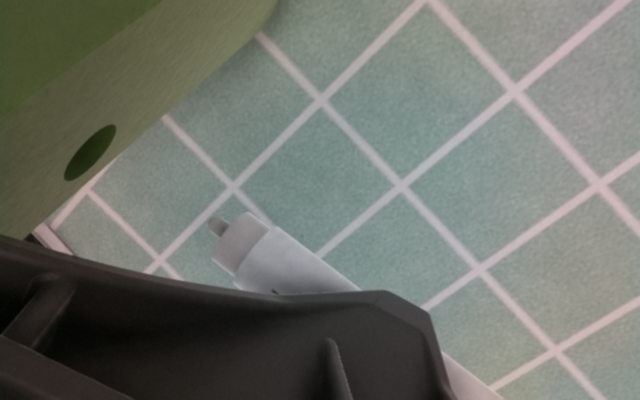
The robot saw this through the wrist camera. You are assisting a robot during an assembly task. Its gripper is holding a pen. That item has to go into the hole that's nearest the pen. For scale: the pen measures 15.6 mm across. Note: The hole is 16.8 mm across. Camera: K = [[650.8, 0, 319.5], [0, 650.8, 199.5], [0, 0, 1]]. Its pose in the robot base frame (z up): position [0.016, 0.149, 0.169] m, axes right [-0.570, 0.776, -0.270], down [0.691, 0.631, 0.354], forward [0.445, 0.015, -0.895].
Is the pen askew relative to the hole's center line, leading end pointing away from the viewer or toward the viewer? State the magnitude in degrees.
away, 11°

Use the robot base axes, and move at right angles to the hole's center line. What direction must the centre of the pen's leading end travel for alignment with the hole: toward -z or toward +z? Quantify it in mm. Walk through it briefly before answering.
Move toward the bottom of the picture ≈ 5.1 mm, along [0.82, 0.00, 0.57]
Move away from the viewer ≈ 5.9 mm, along [0.57, 0.00, -0.82]
z: 5.1 × 0.57 + 5.9 × -0.82 = -1.9 mm
Answer: -z, 1.9 mm

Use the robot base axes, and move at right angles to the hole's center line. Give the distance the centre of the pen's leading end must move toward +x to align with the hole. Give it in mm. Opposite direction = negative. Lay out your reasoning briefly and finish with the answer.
Move toward the bottom of the picture ≈ 5.1 mm, along [0.82, 0.00, 0.57]
Move away from the viewer ≈ 5.9 mm, along [0.57, 0.00, -0.82]
x: 5.1 × 0.82 + 5.9 × 0.57 = 7.5 mm
Answer: 7.5

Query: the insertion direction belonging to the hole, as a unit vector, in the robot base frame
[0.00, -1.00, 0.00]

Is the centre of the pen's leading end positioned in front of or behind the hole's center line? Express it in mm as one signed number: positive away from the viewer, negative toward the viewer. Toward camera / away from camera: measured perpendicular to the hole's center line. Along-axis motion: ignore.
-5.9

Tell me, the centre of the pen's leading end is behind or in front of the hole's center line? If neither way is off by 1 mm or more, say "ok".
in front

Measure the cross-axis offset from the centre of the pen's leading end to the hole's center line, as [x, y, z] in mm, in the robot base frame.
[7.6, 0.0, -1.9]
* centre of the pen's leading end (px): [209, 219]
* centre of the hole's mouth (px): [90, 152]
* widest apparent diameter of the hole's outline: 74 px
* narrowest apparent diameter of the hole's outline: 22 px
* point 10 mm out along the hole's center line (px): [124, 180]
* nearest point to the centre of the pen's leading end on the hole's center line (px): [196, 238]
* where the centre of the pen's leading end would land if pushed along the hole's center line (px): [99, 130]
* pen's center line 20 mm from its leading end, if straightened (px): [279, 276]
